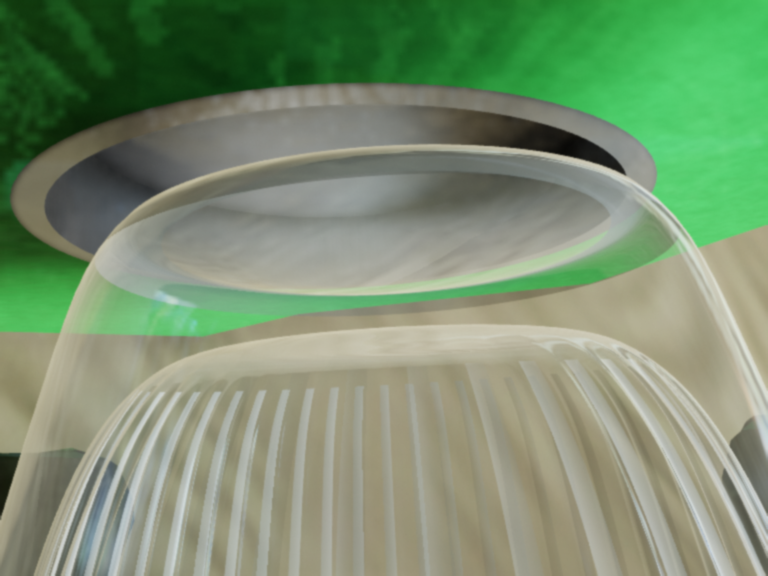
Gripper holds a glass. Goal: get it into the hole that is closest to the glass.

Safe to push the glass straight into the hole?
No. Shift the glass 4 mm to the left and 8 mm away from the viewer. Then push it straight in.
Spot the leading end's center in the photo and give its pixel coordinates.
(386,252)
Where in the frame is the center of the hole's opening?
(347,235)
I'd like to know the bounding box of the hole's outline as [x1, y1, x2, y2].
[44, 106, 625, 286]
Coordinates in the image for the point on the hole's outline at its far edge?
(355,284)
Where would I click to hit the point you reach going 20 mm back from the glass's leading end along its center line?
(397,440)
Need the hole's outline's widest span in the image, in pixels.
581
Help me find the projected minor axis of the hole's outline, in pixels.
180
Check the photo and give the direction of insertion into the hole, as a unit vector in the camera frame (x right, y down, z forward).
[-0.06, -0.98, 0.18]
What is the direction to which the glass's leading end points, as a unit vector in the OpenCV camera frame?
[-0.05, -0.98, 0.19]
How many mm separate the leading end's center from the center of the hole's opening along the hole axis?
4 mm
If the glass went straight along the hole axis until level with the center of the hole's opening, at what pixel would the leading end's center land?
(384,213)
